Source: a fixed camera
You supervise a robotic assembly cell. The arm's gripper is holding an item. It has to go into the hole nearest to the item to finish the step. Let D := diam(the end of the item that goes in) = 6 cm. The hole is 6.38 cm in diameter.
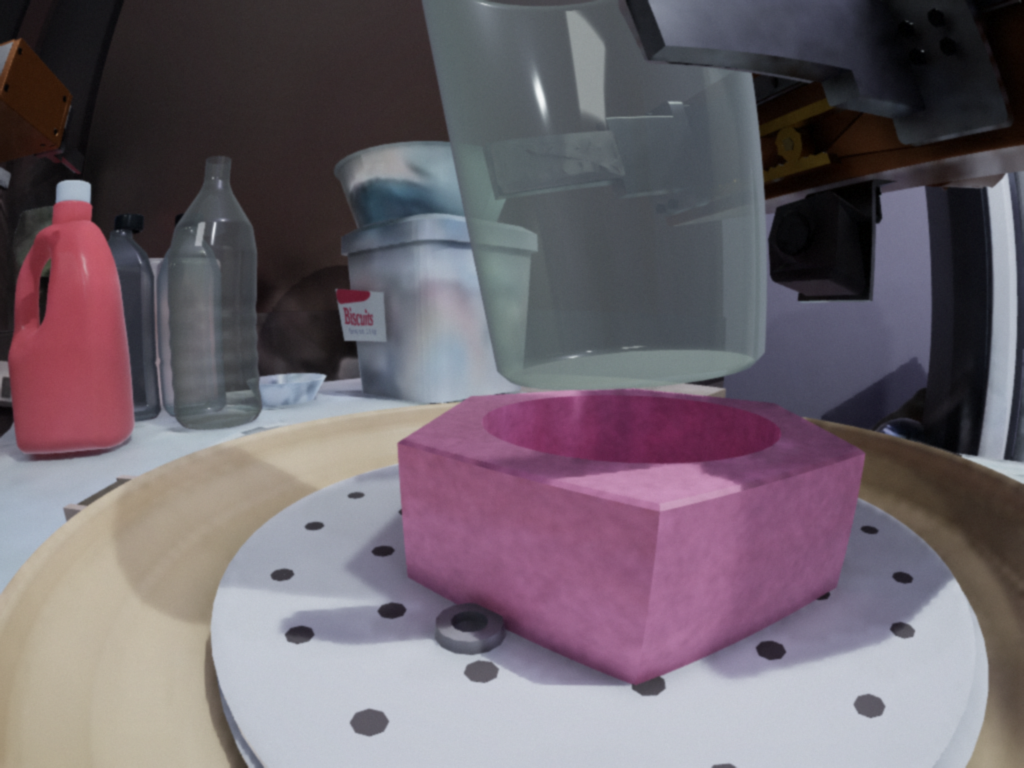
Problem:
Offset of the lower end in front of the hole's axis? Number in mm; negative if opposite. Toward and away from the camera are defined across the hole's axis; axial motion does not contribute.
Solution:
+0.4
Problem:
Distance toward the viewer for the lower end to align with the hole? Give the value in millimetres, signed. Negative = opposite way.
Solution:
-0.4
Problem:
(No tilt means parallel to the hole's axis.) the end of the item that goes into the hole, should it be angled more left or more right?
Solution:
left
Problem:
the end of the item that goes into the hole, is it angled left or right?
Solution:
right
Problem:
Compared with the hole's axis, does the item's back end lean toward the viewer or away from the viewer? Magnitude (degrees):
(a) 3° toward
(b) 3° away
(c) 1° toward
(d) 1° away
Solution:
a
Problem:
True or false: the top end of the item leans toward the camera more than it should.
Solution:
True
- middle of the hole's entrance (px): (631, 419)
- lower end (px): (631, 366)
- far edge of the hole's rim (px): (632, 395)
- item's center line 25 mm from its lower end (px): (620, 246)
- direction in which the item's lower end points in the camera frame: [0.11, 0.98, 0.16]
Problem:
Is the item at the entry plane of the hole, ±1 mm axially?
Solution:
no
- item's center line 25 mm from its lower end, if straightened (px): (632, 247)
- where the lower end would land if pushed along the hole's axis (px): (629, 419)
